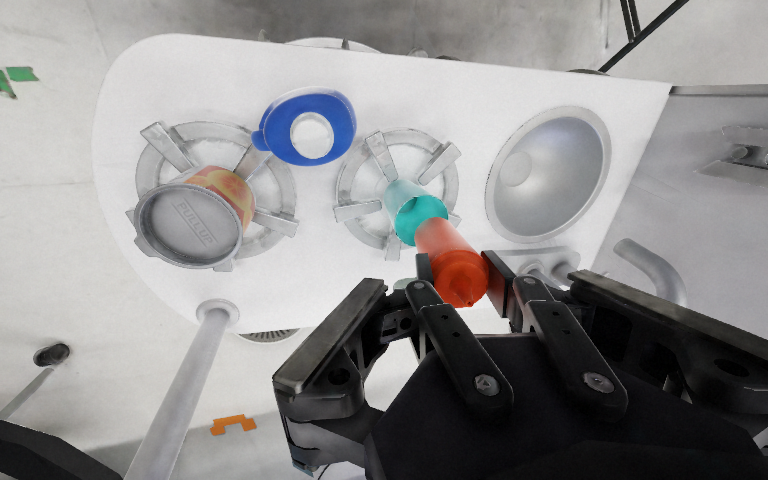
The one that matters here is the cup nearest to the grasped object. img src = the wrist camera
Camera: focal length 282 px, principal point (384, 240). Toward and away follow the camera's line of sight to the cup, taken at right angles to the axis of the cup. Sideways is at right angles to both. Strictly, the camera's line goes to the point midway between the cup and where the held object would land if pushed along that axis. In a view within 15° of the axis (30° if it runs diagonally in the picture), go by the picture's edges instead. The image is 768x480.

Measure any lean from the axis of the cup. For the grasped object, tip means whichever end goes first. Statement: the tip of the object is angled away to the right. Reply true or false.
true
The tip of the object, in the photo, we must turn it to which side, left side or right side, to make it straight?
left
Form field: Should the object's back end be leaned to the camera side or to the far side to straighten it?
The back end should be leaned 16.9° to the far side.
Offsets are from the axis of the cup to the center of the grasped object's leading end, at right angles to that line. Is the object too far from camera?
Yes
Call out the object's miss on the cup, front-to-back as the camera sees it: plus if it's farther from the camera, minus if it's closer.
+15 mm
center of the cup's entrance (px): (421, 222)
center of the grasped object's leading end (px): (435, 237)
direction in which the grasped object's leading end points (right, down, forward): [0.02, -0.28, 0.96]
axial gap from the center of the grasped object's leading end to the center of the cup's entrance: 8 mm
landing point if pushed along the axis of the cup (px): (431, 233)
